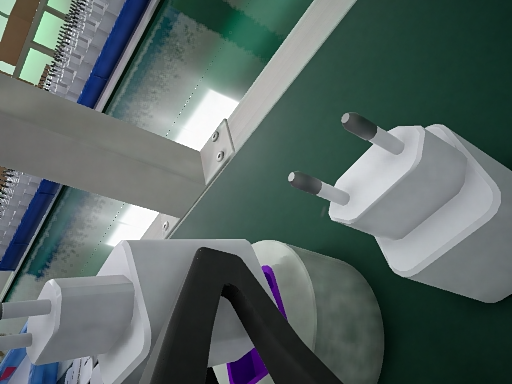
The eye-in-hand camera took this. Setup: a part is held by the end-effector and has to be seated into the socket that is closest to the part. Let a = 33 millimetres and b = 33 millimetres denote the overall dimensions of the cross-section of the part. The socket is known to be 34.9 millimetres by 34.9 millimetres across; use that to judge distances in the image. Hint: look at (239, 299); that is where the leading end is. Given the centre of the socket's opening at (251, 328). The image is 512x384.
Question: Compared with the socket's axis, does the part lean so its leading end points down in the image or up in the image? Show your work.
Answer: Leading end at (239, 299)
50 mm back along its center line: (90, 317)
If it were straight, that would be at (92, 270)
The difference has a component of 46.7 px down in the image
At about 3.87 px/mm, that's 46.7 / 3.87 = 12.1 mm
Its rear end leans asin(12.1 / 50) = 14° that way, so its leading end points up in the image
Answer: up
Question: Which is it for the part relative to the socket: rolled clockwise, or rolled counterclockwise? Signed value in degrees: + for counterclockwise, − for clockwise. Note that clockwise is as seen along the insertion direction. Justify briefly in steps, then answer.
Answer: Across its leading end, its midline runs from (223, 257) to (256, 346)
Matched to the socket, that would run from (221, 259) to (258, 344)
So it's rolled about 4° clockwise
Answer: -4
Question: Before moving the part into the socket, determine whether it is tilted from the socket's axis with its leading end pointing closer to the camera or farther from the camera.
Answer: farther
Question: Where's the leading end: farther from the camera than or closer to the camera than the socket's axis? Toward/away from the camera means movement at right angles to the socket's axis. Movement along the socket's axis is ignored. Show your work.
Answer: Leading end at (239, 299), socket at (251, 328)
Gap along the axis ≈ 18.5 mm
Pushed straight in, it lands at (280, 307)
Its miss has a component of 25.7 px closer to the camera
Scale that way ≈ 1.64 px/mm
Offset = 25.7 / 1.64 = 15.7 mm
Answer: closer
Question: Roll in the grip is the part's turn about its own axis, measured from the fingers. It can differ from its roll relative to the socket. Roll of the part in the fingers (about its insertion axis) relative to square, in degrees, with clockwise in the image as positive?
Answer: 5°
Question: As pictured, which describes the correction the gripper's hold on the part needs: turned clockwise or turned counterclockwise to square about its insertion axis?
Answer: It needs to be turned counterclockwise.
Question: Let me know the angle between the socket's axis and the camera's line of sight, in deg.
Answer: 54
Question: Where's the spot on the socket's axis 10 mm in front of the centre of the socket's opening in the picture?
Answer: (230, 324)
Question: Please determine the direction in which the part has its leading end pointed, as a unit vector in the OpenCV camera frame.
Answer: [0.76, 0.07, 0.65]
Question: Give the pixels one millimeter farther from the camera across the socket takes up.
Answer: 1.5
